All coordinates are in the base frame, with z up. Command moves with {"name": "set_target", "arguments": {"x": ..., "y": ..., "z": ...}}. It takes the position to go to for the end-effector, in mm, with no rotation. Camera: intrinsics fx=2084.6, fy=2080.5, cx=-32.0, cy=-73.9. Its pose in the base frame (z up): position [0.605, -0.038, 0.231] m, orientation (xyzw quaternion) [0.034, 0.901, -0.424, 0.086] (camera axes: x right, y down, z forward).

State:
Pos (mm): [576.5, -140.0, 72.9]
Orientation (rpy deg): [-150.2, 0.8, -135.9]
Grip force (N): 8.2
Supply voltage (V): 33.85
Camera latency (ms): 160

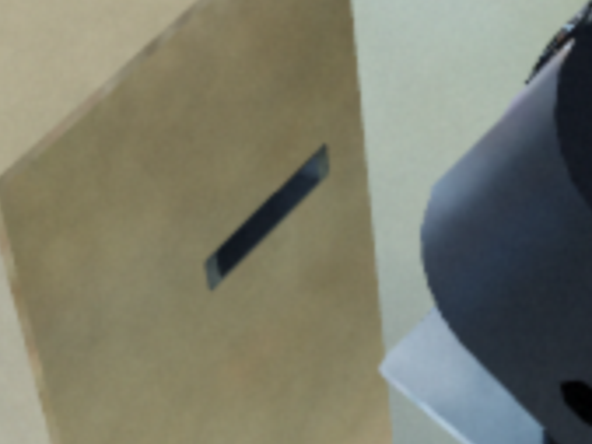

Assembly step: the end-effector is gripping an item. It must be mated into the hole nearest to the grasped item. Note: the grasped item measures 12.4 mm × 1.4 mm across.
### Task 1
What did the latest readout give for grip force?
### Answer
8.2 N

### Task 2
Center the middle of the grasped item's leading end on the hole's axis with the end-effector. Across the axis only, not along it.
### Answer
{"name": "set_target", "arguments": {"x": 577.8, "y": -138.7, "z": 78.5}}
